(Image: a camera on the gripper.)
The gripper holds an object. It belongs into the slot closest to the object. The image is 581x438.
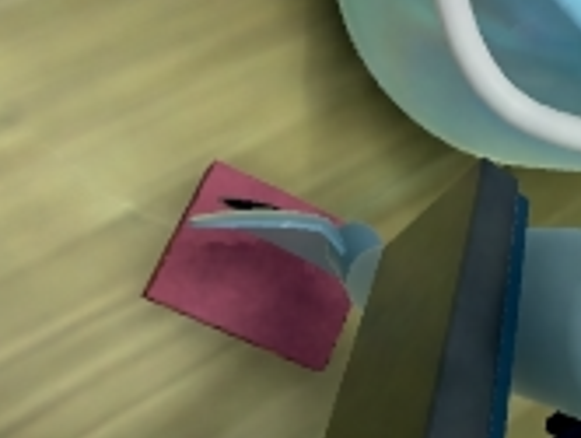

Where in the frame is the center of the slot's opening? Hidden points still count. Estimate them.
[283, 220]
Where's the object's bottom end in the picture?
[278, 244]
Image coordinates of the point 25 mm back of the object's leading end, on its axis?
[298, 245]
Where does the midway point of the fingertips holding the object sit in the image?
[546, 284]
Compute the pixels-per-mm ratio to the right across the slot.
3.0
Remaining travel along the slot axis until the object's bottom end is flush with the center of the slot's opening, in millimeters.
Can't tell exactly from nearly end-on: probably 8 to 40 mm. A look from the side would help.
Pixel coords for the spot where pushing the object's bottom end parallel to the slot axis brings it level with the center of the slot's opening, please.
[266, 248]
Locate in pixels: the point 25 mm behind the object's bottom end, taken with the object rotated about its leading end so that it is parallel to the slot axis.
[297, 238]
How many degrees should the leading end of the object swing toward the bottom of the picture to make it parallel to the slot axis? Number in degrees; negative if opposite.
+4.5
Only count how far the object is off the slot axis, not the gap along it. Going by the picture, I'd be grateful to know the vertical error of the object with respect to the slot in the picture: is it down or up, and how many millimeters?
Down, 9.0 mm
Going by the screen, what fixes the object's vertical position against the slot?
Bring it higher
